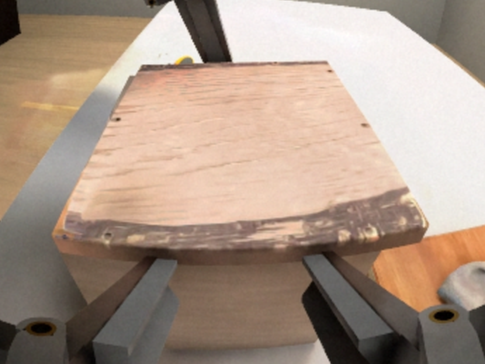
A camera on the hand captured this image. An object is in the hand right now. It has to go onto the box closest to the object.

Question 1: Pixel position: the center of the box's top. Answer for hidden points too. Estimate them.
(219, 139)

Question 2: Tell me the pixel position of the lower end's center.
(237, 138)

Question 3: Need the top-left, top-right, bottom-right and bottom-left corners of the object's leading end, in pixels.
(142, 78), (326, 73), (421, 243), (60, 253)

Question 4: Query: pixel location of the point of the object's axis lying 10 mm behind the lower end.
(237, 124)

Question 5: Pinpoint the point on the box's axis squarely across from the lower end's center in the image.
(220, 128)

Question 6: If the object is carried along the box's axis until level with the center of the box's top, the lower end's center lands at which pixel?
(236, 150)

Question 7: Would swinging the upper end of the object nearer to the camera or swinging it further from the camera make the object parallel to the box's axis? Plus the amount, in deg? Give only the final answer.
nearer, 0.7°

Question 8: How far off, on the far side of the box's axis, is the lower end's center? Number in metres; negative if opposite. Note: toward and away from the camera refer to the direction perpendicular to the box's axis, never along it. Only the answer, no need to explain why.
-0.0092

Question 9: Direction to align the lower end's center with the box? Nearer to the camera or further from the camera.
further

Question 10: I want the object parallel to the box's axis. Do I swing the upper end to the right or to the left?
right

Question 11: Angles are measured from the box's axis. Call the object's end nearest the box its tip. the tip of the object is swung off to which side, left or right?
right

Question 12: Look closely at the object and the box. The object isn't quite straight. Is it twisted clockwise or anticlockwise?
clockwise

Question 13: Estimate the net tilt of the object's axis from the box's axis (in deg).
4.9°
